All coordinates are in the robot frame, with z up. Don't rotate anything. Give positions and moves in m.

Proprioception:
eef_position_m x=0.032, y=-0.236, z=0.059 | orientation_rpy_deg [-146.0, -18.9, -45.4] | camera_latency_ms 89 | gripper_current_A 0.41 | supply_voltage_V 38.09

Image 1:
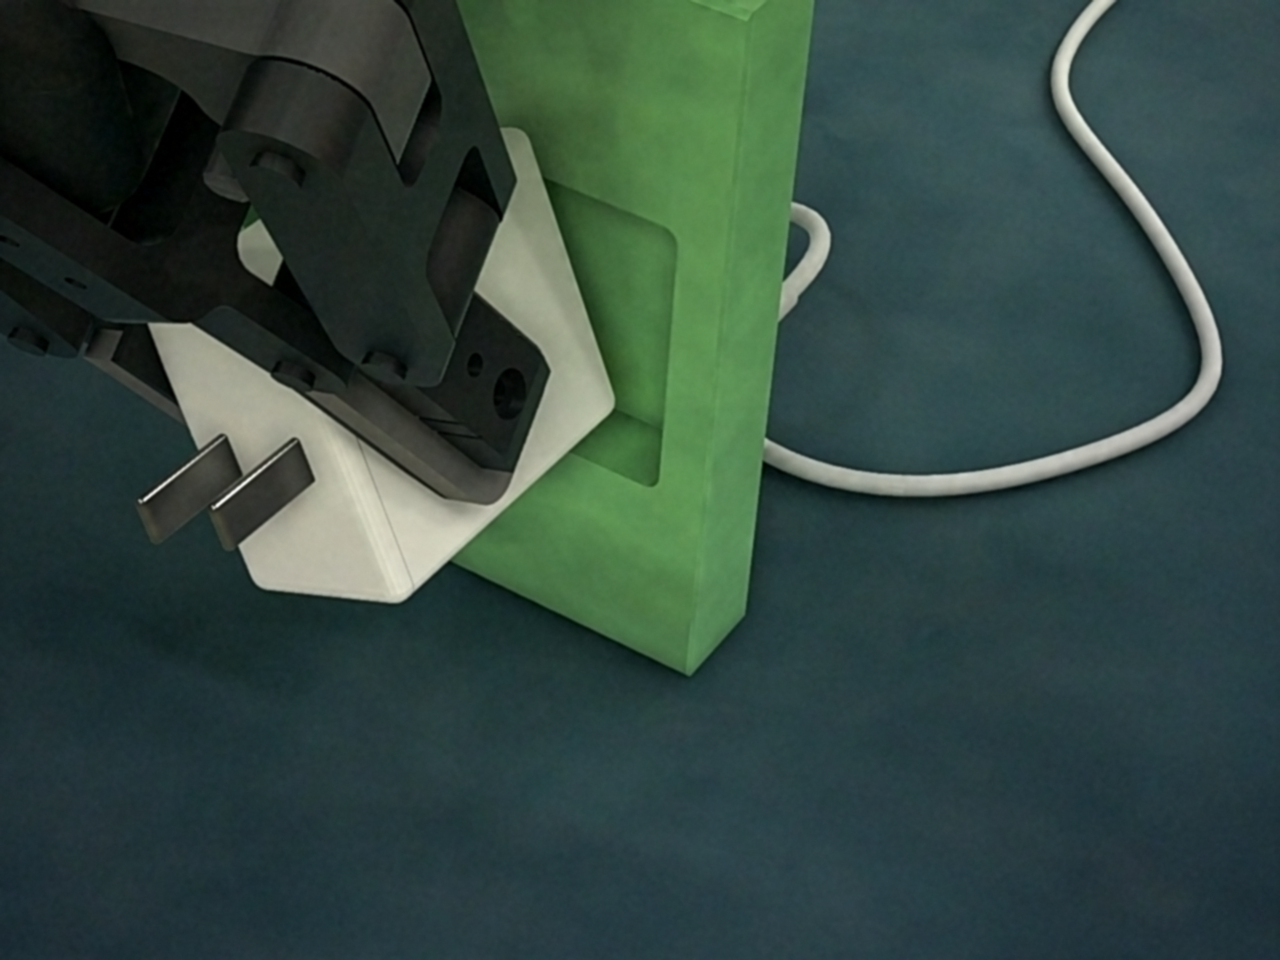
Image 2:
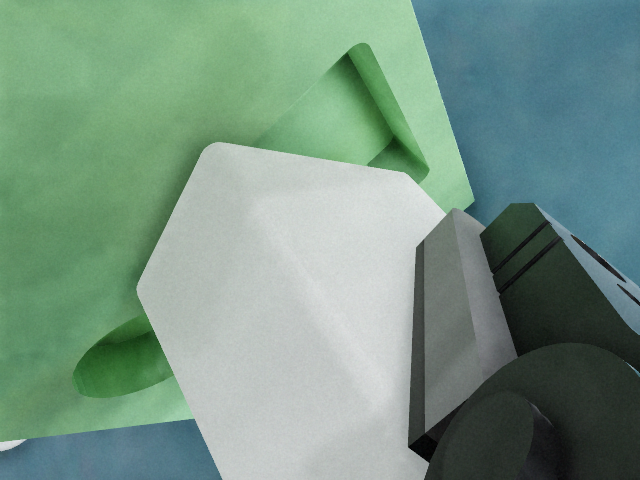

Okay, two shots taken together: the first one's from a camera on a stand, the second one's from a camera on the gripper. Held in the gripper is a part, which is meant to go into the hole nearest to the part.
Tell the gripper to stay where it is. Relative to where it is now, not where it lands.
x=0.000, y=0.000, z=0.000
